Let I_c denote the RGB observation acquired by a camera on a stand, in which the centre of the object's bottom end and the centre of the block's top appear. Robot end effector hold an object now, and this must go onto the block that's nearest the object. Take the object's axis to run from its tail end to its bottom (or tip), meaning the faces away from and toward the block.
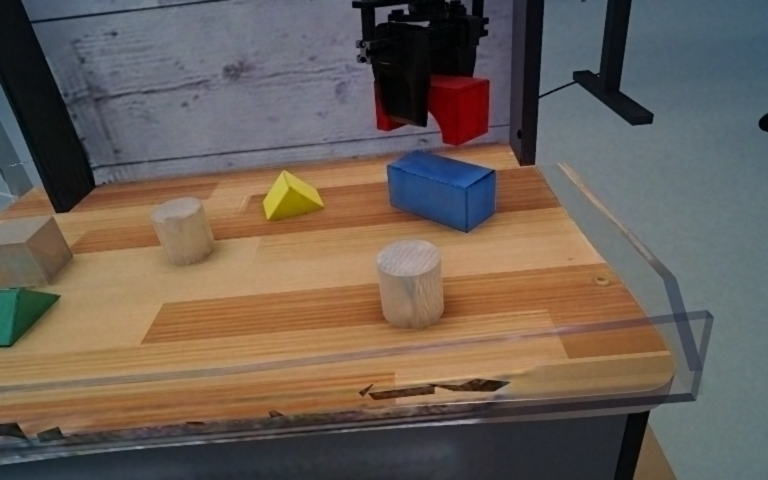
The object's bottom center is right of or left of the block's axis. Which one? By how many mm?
3.8 mm left
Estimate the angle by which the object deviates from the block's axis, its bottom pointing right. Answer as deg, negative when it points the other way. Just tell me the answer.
-1.7
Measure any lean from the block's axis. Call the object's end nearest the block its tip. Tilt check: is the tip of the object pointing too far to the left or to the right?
left
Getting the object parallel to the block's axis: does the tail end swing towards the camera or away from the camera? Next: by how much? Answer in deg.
3.5° towards
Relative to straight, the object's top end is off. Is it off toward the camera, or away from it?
away
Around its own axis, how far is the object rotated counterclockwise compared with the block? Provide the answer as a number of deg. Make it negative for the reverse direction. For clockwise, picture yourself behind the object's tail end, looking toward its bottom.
+0.3
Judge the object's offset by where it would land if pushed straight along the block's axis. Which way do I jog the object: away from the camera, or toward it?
toward
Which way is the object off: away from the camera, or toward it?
away
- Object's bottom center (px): (430, 131)
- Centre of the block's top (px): (439, 167)
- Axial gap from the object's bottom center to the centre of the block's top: 19.4 mm
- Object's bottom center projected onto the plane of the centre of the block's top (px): (432, 161)
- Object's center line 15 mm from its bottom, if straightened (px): (429, 105)
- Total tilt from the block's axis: 3.9°
